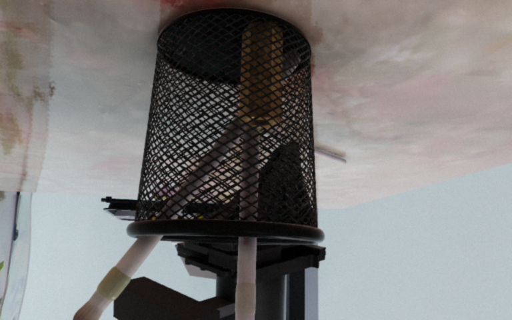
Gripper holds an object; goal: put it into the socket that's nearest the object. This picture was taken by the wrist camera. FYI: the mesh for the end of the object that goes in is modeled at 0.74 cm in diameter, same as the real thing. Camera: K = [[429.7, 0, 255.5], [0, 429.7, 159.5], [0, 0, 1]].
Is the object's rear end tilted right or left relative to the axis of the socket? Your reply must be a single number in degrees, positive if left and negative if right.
0
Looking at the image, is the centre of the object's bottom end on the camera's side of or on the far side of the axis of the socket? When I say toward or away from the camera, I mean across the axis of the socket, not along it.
Far side
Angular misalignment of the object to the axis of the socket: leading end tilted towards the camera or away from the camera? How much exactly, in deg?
Away, 12°
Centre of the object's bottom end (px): (251, 126)
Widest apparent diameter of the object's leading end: 13 px
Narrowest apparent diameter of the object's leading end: 7 px
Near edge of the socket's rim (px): (260, 119)
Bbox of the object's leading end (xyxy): [244, 123, 258, 130]
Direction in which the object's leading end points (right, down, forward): [0.02, -0.91, 0.42]
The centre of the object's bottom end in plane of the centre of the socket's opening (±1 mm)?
Yes
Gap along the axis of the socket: 0.8 mm
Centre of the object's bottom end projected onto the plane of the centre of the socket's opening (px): (251, 125)
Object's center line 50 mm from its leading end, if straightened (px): (247, 241)
